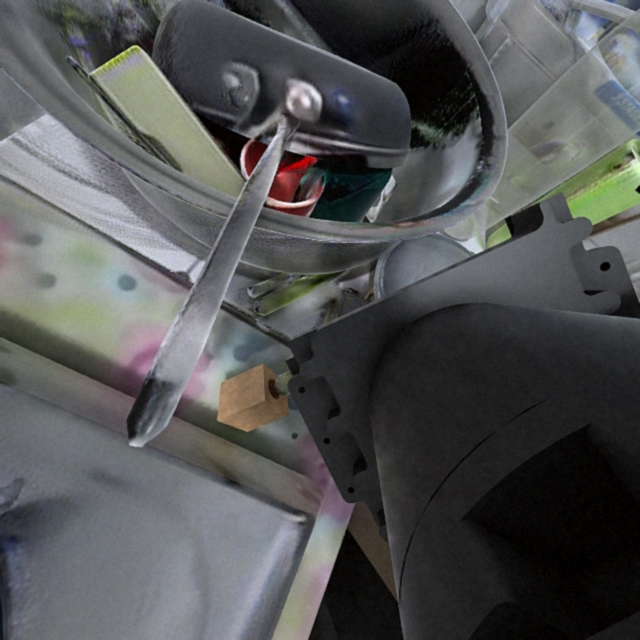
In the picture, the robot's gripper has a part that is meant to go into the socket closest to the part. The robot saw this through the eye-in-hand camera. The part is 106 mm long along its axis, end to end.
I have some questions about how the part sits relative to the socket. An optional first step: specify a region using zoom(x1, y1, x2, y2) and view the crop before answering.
zoom(220, 340, 320, 440)
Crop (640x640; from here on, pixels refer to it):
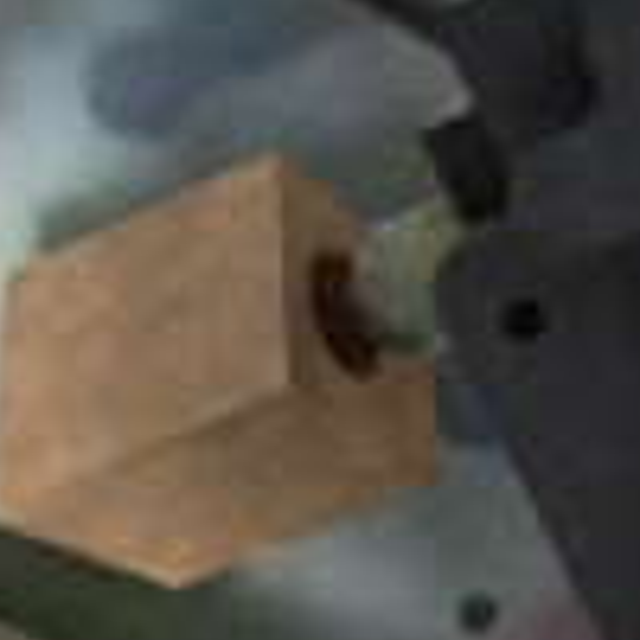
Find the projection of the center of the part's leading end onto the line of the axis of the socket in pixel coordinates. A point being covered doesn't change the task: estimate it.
x=354, y=307
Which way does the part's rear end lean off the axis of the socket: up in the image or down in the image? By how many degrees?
0°
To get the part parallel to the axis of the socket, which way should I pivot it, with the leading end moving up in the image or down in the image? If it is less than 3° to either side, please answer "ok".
ok
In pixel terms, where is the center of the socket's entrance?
x=345, y=312
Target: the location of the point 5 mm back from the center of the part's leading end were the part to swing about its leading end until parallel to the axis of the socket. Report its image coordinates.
x=396, y=290
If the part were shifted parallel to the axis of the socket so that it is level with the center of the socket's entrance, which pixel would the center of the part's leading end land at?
x=351, y=310
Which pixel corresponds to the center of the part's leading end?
x=360, y=306
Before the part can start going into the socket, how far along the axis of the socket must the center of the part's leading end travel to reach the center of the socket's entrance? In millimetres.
1.3 mm
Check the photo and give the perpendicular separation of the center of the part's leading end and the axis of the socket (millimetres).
1.6 mm
